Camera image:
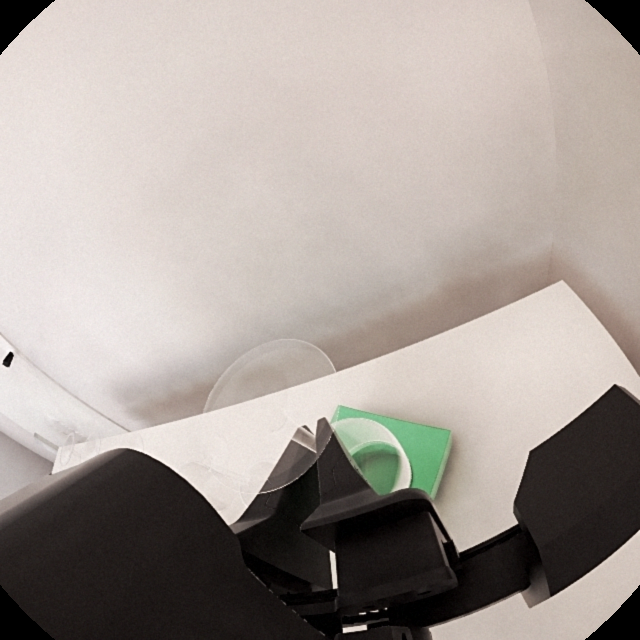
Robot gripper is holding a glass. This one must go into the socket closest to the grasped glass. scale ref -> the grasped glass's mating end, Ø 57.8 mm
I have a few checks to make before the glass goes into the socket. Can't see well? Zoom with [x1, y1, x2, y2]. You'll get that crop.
[180, 280, 480, 580]
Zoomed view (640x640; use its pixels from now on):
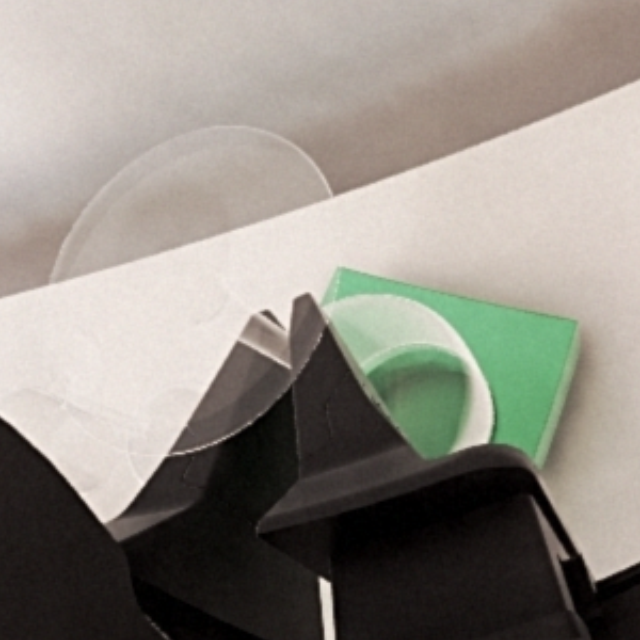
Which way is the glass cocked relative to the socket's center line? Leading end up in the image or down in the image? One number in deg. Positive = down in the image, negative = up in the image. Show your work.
Leading end at (412, 420)
50 mm back along its center line: (360, 391)
If it were straight, that would be at (362, 389)
The difference has a component of 2.2 px down in the image
At about 3.6 px/mm, that's 2.2 / 3.6 = 0.6 mm
Its back end leans asin(0.6 / 50) = 1° that way, so its leading end points up in the image
=> -1
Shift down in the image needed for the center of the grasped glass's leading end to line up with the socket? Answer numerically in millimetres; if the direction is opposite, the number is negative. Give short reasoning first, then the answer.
Leading end at (412, 420), socket at (417, 424)
Gap along the axis ≈ 23.7 mm
Pushed straight in, it lands at (429, 430)
Its miss has a component of 7.9 px down in the image
Scale that way ≈ 2.57 px/mm
Offset = 7.9 / 2.57 = 3.1 mm
=> -3.1
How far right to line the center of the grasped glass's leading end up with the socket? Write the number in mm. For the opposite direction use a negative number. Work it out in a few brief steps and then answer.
Leading end at (412, 420), socket at (417, 424)
Gap along the axis ≈ 23.7 mm
Pushed straight in, it lands at (429, 430)
Its miss has a component of 11.5 px right
Scale that way ≈ 2.69 px/mm
Offset = 11.5 / 2.69 = 4.3 mm
=> -4.3
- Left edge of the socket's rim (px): (342, 433)
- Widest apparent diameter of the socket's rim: 159 px
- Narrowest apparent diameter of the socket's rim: 145 px
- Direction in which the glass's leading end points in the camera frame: [0.43, 0.61, 0.67]
